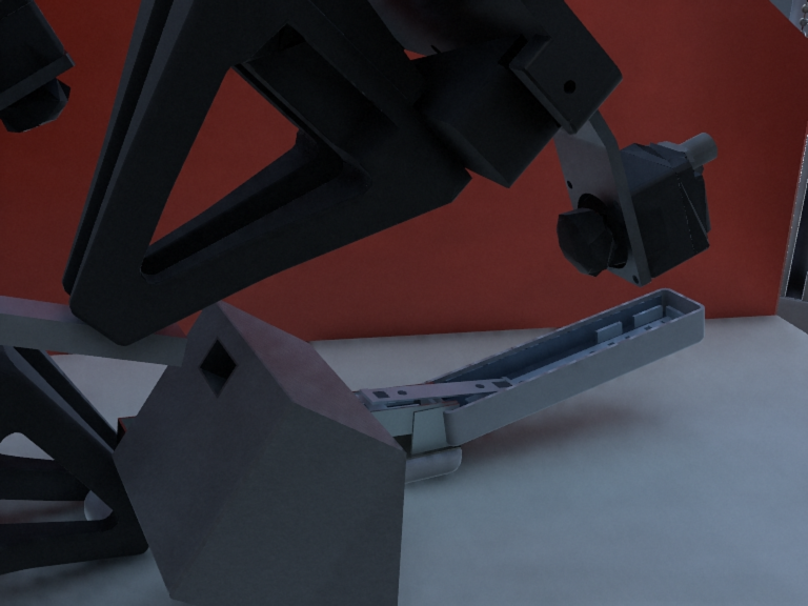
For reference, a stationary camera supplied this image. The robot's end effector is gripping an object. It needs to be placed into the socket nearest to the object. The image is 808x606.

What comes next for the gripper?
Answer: Swing the object's tail end 16° toward the top of the picture and 9° nearer to the camera, pivoting on its leading end. Turn it 4° clockwise, as seen from its tail end. Move the object 1.1 mm toward the bottom of the picture and 2.2 mm further from the camera. Then guide it straight in.
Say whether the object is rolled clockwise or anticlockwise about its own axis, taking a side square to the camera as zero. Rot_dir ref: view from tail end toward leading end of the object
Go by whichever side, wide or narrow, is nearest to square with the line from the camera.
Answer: Clockwise
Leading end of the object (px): x=178, y=343
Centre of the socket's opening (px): x=217, y=366
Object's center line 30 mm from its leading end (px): x=34, y=324
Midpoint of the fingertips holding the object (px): x=91, y=317
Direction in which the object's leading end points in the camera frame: [0.88, 0.15, 0.45]
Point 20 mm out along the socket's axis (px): x=140, y=332
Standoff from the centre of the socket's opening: 12.1 mm
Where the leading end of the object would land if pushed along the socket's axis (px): x=223, y=363
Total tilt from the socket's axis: 18°
